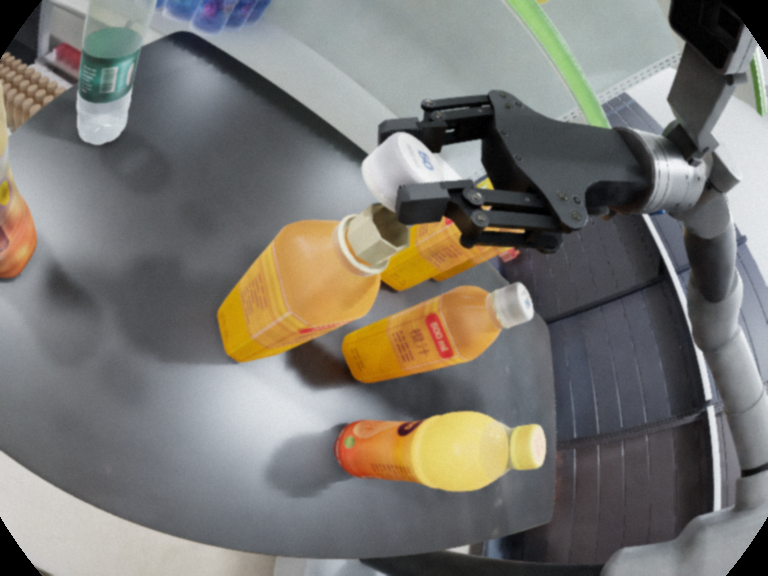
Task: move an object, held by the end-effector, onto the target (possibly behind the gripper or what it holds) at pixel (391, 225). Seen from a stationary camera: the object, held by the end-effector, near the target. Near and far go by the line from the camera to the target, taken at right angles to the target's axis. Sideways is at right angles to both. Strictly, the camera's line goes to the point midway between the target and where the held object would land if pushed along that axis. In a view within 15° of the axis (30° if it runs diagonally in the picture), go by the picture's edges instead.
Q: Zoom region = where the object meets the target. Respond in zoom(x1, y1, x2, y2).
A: zoom(290, 120, 450, 280)
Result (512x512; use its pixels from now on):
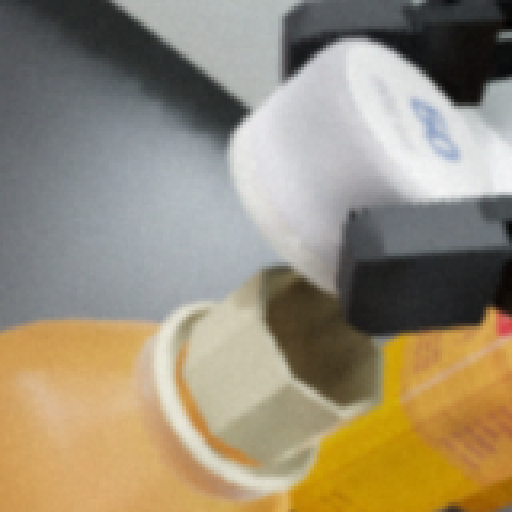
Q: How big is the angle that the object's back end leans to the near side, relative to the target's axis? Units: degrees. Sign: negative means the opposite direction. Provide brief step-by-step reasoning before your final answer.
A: If it were straight, the object would be seen about 60° from end-on
It's seen about 60° from end-on
Its back end leans 60 - 60 = 0°
=> 0
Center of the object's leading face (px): (317, 206)
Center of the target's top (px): (324, 336)
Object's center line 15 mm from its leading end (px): (391, 147)
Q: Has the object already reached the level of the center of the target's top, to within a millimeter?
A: No
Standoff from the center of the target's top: 9.4 mm
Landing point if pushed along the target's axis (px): (275, 240)
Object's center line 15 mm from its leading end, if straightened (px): (392, 148)
